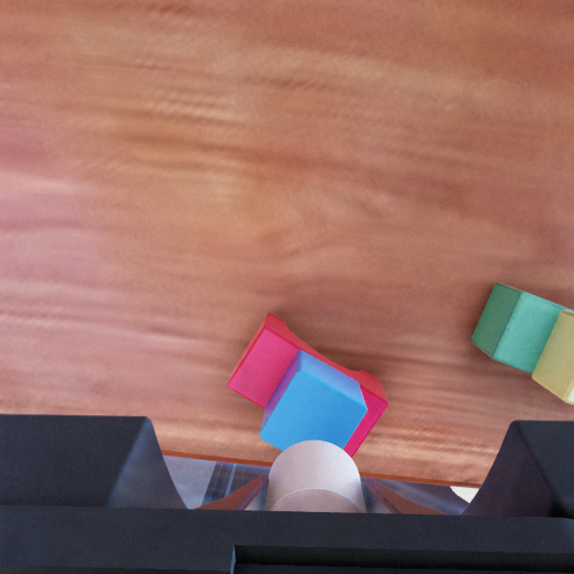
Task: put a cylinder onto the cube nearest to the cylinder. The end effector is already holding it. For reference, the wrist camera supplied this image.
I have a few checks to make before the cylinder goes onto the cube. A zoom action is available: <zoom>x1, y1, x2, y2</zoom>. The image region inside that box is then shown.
<zoom>180, 284, 470, 574</zoom>
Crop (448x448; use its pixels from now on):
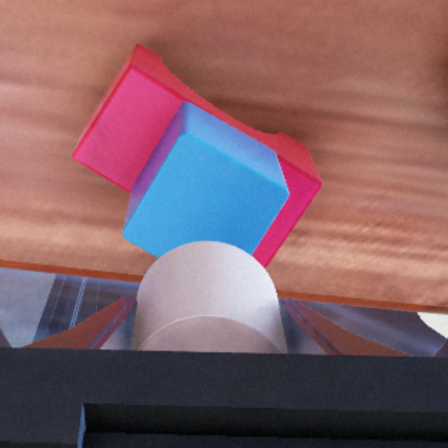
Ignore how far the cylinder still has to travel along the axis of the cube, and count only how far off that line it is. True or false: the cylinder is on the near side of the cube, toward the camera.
False
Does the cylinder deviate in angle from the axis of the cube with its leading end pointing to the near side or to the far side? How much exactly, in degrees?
Far side, 0.7°
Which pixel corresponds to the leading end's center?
(207, 307)
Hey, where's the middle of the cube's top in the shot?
(204, 214)
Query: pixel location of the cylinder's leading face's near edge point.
(204, 240)
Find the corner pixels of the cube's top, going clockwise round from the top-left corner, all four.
(182, 130), (292, 191), (226, 297), (118, 237)
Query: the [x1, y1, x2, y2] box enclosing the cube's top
[118, 130, 292, 297]
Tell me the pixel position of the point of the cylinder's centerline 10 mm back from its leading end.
(207, 333)
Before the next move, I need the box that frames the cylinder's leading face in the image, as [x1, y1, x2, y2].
[136, 240, 278, 374]
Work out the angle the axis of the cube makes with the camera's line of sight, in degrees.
22.4°
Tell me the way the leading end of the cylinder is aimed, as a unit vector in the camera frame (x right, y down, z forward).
[0.04, -0.13, 0.99]
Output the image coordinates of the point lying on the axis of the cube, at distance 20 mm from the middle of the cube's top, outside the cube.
(206, 252)
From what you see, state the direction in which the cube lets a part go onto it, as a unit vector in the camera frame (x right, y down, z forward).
[0.03, -0.14, 0.99]
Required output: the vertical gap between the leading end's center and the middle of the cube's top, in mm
25.5 mm
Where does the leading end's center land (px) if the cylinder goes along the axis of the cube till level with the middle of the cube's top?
(205, 252)
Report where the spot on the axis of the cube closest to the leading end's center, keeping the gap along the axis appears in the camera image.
(206, 264)
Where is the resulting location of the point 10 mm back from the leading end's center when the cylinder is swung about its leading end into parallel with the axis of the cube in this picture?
(207, 334)
